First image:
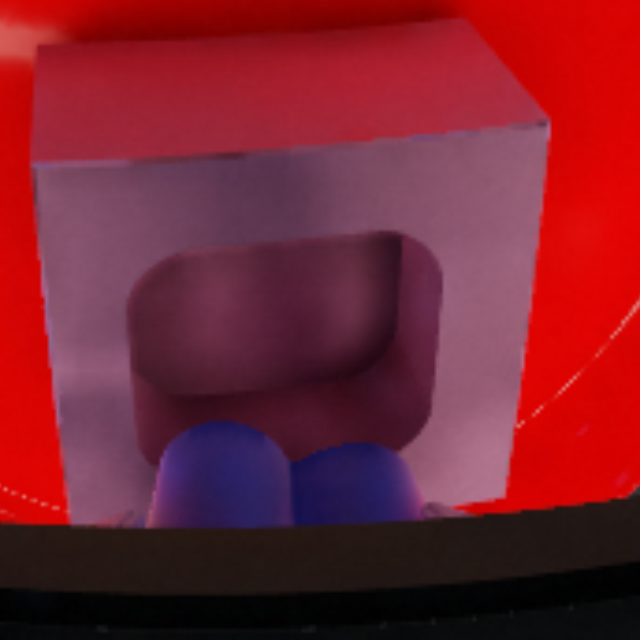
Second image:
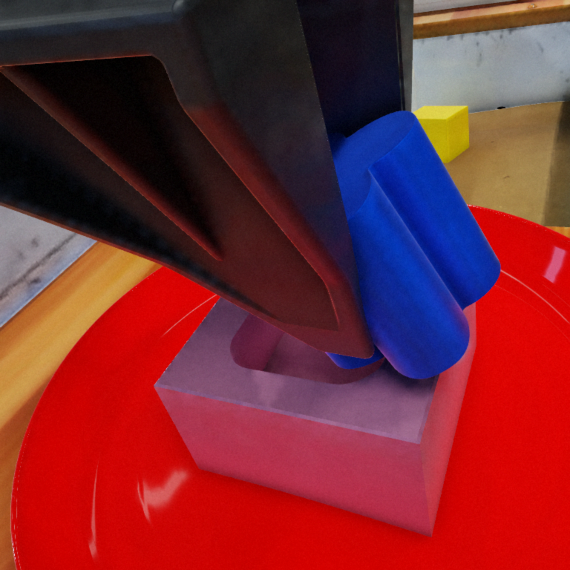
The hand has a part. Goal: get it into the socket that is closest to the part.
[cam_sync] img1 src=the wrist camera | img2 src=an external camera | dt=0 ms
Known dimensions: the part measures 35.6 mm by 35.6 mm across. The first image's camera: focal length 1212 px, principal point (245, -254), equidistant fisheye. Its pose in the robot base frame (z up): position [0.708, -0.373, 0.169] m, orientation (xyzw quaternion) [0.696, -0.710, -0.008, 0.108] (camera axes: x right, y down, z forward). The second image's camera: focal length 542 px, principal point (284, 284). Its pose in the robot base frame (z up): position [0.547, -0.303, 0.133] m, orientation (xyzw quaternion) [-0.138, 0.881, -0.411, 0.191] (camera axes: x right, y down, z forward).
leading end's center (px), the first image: (275, 543)
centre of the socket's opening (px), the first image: (287, 366)
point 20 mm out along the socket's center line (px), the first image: (315, 464)
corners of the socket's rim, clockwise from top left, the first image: (122, 252), (447, 222), (428, 455), (139, 487)
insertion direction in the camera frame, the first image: [-0.14, -0.16, 0.98]
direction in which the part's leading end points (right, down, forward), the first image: [0.01, 0.20, 0.98]
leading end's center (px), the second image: (411, 310)
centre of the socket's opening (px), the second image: (319, 317)
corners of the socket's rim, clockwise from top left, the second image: (281, 265), (416, 275), (372, 391), (215, 362)
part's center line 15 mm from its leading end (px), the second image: (379, 265)
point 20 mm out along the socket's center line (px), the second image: (304, 256)
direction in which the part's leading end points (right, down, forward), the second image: [0.58, 0.66, 0.47]
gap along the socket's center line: 8.9 mm
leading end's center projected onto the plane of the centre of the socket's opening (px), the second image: (415, 338)
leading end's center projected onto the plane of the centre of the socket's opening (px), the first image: (265, 501)
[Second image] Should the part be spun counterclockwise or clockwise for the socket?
Counterclockwise
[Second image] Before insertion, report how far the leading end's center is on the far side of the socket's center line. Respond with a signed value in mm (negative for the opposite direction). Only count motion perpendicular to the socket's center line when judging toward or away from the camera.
-13.4
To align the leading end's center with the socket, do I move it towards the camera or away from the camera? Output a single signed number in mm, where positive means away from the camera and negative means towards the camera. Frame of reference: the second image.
13.4
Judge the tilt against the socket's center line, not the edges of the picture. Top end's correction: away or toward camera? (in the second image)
toward
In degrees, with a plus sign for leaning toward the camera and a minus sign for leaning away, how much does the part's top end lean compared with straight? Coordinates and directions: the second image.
-2°
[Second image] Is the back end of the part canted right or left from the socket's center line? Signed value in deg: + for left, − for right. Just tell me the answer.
23
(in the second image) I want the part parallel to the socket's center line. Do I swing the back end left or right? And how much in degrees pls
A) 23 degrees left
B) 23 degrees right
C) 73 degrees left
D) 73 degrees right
B
